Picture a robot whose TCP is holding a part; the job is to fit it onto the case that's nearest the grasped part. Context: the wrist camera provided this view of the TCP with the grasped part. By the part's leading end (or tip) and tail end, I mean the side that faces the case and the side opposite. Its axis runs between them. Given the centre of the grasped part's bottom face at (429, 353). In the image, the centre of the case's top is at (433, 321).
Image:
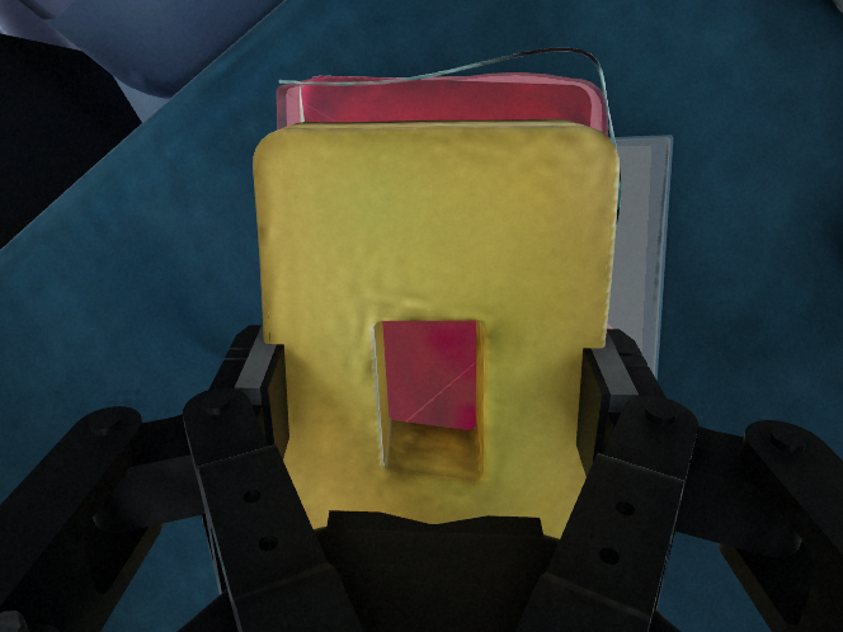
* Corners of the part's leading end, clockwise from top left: (274, 121), (594, 117), (562, 551), (297, 541)
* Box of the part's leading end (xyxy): [274, 117, 594, 551]
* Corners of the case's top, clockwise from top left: (272, 77), (613, 66), (587, 553), (289, 525)
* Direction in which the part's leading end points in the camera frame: [0.08, -0.27, 0.96]
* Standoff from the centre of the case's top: 10.6 mm
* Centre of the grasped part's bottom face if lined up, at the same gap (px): (430, 332)
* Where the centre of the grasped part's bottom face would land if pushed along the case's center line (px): (433, 340)

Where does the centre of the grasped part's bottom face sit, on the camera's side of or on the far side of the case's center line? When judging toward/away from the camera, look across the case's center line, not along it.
Far side

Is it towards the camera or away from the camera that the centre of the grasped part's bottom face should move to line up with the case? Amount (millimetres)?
Towards, 5.2 mm

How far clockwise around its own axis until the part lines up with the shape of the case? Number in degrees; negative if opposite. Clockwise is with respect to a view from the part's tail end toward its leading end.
0

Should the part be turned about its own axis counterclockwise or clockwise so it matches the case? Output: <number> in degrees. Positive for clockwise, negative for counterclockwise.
0

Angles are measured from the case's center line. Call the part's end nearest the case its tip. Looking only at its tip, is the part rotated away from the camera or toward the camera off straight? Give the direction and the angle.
Toward the camera, 3°

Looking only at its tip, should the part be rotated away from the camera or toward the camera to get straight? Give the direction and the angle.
Away from the camera, 3°
